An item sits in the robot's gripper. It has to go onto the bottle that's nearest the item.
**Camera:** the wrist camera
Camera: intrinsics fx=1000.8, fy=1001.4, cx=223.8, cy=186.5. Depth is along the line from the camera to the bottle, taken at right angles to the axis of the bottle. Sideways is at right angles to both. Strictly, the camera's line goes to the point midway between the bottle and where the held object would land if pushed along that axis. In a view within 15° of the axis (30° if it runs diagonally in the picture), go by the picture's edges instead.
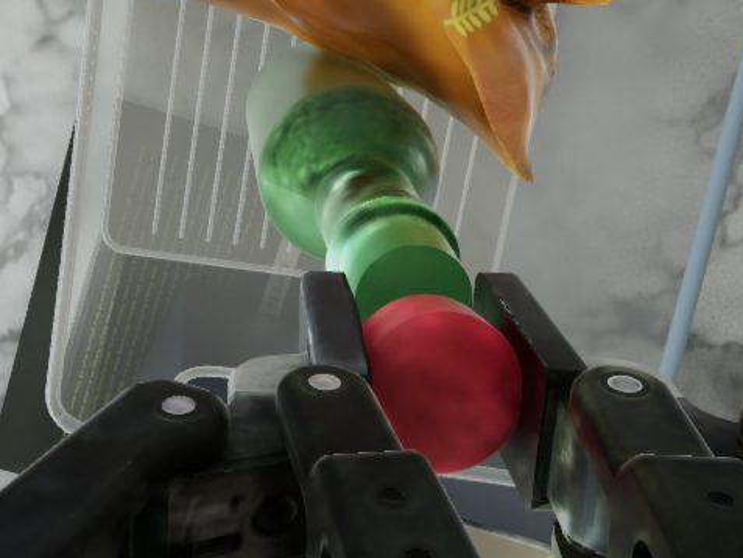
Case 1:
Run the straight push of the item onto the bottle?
No. Tilt the item's rear end 5.3 degrees to the left and 8.5 degrees further from the camera, pivoting on its leading end. Move the item 0.35 cm to the right and 0.07 cm nearer to the camera. Then slide it straight on.
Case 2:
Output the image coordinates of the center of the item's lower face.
(422, 369)
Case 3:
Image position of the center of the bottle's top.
(413, 302)
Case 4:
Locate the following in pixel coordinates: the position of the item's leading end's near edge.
(387, 301)
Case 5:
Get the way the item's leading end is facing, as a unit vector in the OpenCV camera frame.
[-0.03, -0.10, 0.99]
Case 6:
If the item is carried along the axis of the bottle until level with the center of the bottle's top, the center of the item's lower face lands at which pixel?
(396, 313)
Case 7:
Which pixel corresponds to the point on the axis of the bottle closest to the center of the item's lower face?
(441, 356)
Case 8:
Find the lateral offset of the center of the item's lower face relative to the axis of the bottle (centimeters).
0.36 cm
